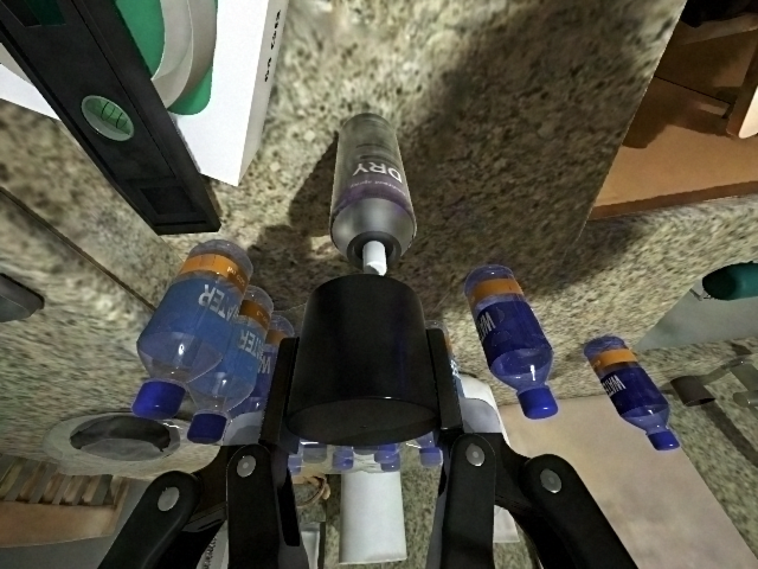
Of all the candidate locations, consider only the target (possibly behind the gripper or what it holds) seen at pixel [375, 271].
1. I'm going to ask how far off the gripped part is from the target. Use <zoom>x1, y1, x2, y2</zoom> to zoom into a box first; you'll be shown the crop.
<zoom>290, 220, 460, 390</zoom>
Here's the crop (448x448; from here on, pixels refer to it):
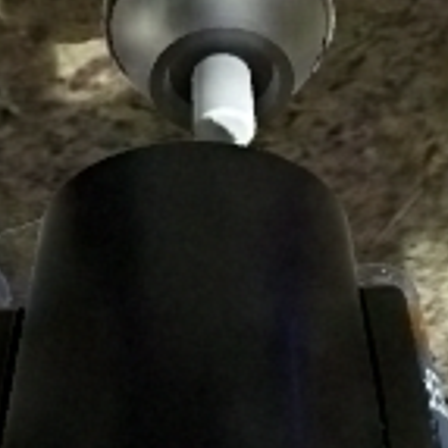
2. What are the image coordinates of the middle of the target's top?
[224, 134]
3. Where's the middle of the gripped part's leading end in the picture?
[196, 246]
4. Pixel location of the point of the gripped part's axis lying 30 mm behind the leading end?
[196, 418]
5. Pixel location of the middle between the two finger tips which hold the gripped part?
[196, 312]
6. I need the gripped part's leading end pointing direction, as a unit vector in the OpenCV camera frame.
[-0.04, -0.74, 0.67]
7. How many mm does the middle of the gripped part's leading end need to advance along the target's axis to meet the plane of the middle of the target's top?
27 mm
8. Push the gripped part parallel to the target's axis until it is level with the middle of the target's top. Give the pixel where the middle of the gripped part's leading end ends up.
[193, 131]
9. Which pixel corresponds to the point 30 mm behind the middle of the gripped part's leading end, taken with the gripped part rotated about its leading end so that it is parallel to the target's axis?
[199, 418]
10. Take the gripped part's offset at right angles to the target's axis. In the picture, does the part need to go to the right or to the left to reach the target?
It needs to go to the right.
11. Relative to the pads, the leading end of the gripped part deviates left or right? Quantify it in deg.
0°
